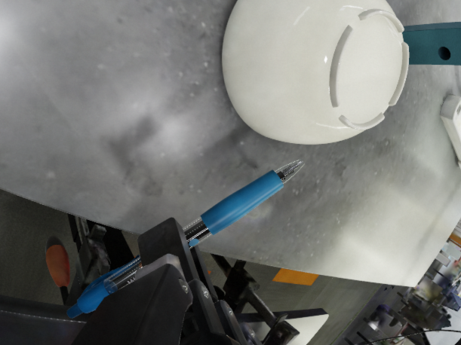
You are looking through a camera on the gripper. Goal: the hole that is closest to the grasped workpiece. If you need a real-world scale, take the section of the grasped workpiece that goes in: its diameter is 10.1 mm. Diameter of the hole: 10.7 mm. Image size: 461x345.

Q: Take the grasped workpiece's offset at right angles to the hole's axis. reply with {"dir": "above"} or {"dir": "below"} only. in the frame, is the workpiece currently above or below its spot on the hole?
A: {"dir": "below"}
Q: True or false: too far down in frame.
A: True
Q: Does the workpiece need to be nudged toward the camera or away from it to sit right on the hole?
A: Toward it
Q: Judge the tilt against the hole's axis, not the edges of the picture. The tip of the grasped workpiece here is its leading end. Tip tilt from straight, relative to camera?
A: 9.1° toward the camera.
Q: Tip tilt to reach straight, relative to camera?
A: 9.1° away from the camera.
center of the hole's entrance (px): [444, 53]
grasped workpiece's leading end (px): [302, 161]
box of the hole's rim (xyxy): [438, 46, 450, 60]
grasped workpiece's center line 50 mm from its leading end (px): [214, 220]
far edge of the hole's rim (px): [439, 56]
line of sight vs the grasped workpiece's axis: 74.1°
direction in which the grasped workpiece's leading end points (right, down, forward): [0.83, -0.54, 0.15]
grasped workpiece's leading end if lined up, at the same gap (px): [301, 154]
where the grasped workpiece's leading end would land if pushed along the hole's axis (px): [443, 59]
